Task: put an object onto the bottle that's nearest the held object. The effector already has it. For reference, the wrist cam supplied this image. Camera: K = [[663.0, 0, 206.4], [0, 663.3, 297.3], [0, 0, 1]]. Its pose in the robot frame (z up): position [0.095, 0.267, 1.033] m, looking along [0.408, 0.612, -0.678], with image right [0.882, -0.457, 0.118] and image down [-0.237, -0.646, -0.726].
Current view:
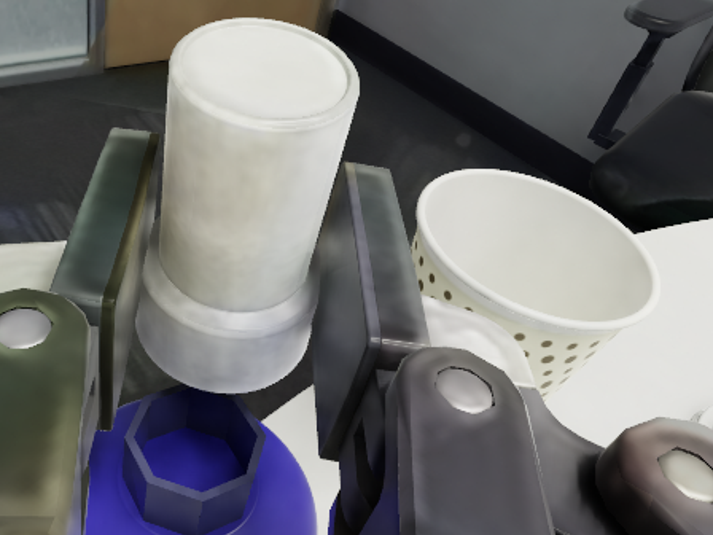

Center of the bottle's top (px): (196, 436)
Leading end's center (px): (222, 319)
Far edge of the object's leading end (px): (234, 256)
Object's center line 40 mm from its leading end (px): (258, 118)
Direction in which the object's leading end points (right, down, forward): [-0.09, 0.62, 0.78]
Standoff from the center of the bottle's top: 13.5 mm
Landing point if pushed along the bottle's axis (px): (212, 372)
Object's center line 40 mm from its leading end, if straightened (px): (265, 93)
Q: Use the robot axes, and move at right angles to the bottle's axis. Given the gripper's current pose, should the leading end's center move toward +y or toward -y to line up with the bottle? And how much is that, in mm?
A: -y, 11.2 mm
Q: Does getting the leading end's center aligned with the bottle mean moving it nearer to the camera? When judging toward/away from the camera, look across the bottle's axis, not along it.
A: Yes
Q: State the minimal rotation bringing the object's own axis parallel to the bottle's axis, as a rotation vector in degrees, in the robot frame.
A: [-7, 5, 0]
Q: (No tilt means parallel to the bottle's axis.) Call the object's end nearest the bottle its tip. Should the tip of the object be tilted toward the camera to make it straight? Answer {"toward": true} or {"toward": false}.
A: {"toward": true}
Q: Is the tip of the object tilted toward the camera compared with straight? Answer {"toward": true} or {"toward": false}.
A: {"toward": false}
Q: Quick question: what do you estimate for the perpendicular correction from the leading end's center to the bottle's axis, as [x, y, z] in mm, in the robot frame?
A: [-8.9, -11.2, 0.0]
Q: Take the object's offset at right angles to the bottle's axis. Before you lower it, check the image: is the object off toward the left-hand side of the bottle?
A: No
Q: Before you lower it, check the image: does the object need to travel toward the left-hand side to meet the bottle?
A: Yes
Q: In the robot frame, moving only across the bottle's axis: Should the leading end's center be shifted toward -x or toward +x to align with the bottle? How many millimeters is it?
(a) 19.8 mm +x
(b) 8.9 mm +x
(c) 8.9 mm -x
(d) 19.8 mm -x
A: c
